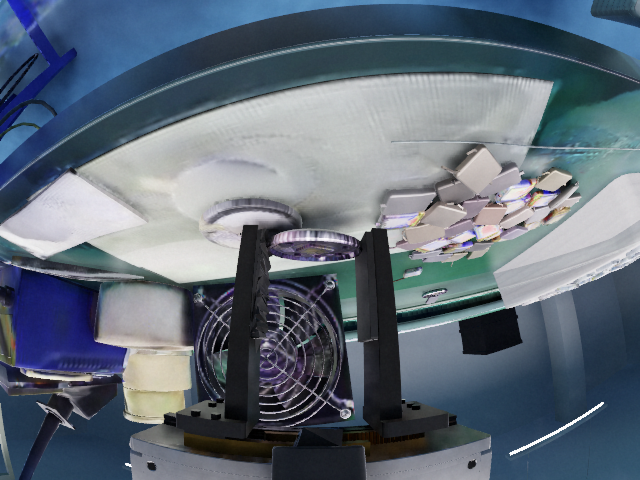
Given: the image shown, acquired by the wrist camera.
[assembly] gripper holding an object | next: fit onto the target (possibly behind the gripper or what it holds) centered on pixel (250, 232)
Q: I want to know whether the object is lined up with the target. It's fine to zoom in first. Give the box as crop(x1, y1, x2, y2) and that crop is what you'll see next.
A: crop(70, 10, 460, 400)
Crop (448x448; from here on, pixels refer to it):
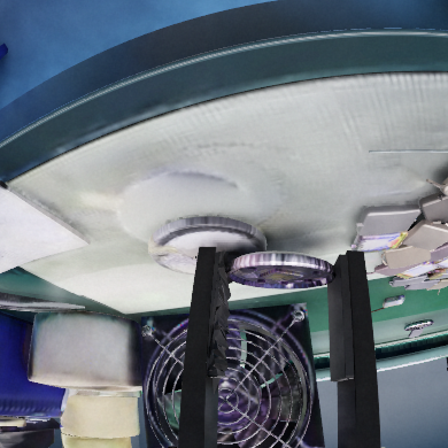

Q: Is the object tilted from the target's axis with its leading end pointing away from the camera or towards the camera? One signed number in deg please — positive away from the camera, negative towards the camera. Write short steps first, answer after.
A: If it were straight, the object would be seen about 68° from end-on
It's seen about 75° from end-on
Its rear end leans 75 - 68 = 7° away from the camera, so its leading end points towards the camera
Answer: -7

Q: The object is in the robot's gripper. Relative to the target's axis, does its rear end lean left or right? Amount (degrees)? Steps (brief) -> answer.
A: Leading end at (280, 263)
10 mm back along its center line: (280, 287)
If it were straight, that would be at (283, 286)
The difference has a component of 3.0 px left
At about 2.53 px/mm, that's 3.0 / 2.53 = 1.2 mm
Its rear end leans asin(1.2 / 10) = 7° that way, so its leading end points right
Answer: left, 7 degrees

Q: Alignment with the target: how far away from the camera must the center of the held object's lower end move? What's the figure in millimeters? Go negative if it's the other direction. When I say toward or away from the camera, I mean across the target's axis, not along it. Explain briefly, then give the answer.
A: Leading end at (280, 263), target at (207, 255)
Gap along the axis ≈ 7.6 mm
Pushed straight on, it lands at (278, 246)
Its miss has a component of 4.4 px towards the camera
Scale that way ≈ 1.03 px/mm
Offset = 4.4 / 1.03 = 4.3 mm
Answer: +4.3

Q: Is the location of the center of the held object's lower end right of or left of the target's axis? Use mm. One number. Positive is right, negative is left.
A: +30.0

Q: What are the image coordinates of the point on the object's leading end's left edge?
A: (231, 260)

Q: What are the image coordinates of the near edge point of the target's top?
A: (198, 225)

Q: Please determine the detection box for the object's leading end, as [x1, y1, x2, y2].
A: [231, 247, 330, 274]

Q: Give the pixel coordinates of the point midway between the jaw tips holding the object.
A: (280, 265)

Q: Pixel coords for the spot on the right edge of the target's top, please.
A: (266, 251)
